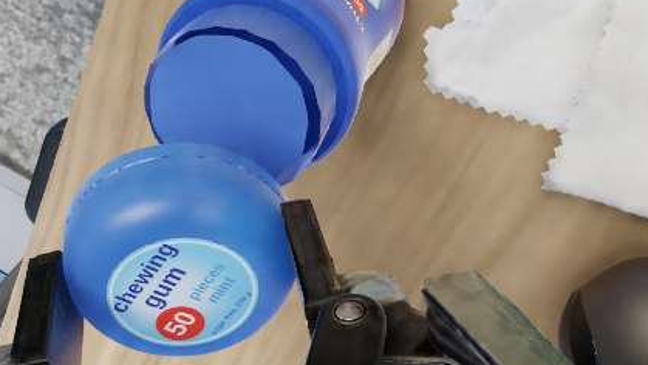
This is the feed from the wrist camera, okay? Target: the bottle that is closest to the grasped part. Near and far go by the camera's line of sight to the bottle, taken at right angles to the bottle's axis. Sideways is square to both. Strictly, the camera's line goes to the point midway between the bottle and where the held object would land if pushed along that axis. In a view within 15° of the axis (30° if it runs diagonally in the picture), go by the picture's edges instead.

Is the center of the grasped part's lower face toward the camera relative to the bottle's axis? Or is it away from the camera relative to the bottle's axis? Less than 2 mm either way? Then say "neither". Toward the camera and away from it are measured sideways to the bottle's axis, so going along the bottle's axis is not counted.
away
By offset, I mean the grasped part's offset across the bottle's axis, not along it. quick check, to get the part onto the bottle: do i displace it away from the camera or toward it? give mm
toward the camera, 17.8 mm
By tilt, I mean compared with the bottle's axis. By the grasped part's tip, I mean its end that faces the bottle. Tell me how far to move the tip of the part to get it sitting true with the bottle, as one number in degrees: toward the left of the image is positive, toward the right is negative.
-24.0°
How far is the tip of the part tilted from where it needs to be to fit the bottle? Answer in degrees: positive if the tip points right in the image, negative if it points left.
-24.0°
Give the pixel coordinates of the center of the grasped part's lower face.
(179, 231)
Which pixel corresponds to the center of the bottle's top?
(226, 114)
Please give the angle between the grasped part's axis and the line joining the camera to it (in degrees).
41.4
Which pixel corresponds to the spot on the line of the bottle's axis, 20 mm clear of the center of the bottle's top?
(198, 150)
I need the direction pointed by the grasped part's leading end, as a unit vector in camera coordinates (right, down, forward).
[-0.05, -0.57, 0.82]
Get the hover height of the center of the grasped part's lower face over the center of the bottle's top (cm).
2.68
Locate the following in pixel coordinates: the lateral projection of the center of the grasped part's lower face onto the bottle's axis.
(187, 163)
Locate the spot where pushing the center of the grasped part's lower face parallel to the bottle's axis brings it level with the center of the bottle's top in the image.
(216, 177)
